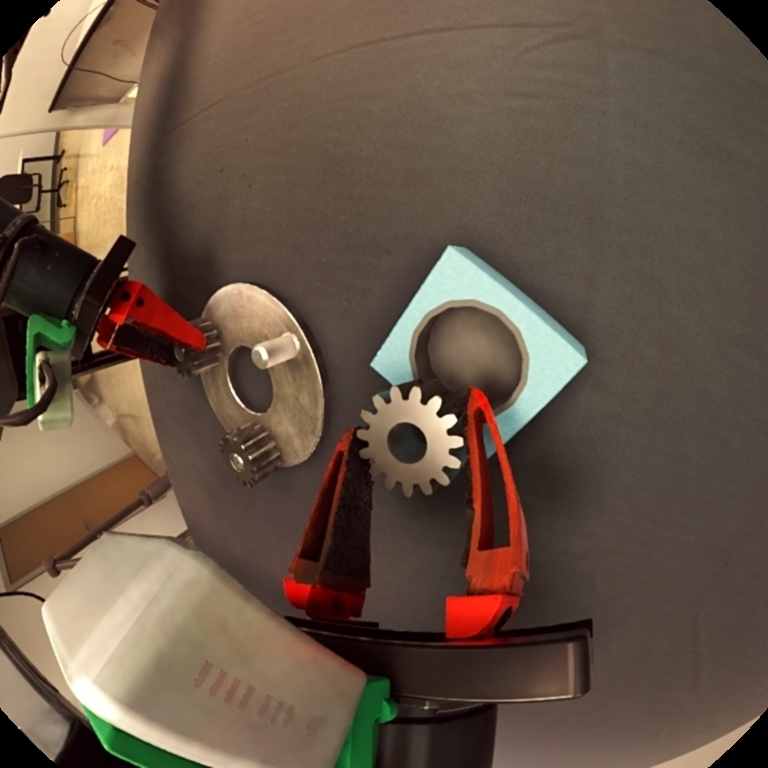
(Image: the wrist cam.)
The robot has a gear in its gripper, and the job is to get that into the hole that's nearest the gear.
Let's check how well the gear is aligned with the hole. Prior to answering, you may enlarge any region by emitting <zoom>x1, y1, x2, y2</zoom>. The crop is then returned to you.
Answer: <zoom>310, 240, 620, 550</zoom>
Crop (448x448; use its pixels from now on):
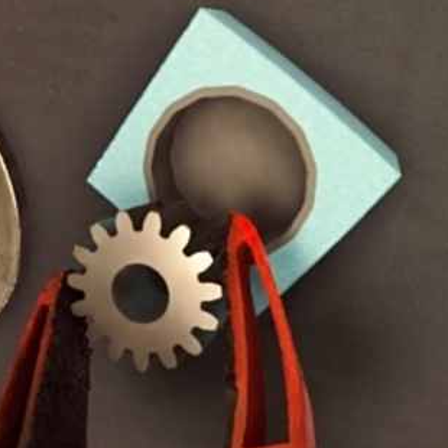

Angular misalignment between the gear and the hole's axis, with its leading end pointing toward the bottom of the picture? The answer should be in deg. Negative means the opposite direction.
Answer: 13

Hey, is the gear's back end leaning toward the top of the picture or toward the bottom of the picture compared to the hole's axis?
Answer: up

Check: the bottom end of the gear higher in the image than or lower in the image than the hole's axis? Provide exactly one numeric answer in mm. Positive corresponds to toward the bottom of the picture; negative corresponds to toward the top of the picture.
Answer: 29

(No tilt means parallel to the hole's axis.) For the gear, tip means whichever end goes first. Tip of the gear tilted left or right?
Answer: Left

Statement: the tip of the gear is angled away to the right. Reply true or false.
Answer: false
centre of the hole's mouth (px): [226, 176]
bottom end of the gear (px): [172, 271]
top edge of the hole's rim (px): [231, 95]
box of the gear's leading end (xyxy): [107, 200, 242, 338]
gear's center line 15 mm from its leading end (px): [154, 284]
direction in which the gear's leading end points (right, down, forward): [0.44, -0.11, 0.89]
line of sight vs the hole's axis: 22°
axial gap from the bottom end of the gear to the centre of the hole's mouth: 6 mm
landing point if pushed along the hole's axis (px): [180, 262]
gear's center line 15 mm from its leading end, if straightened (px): [151, 295]
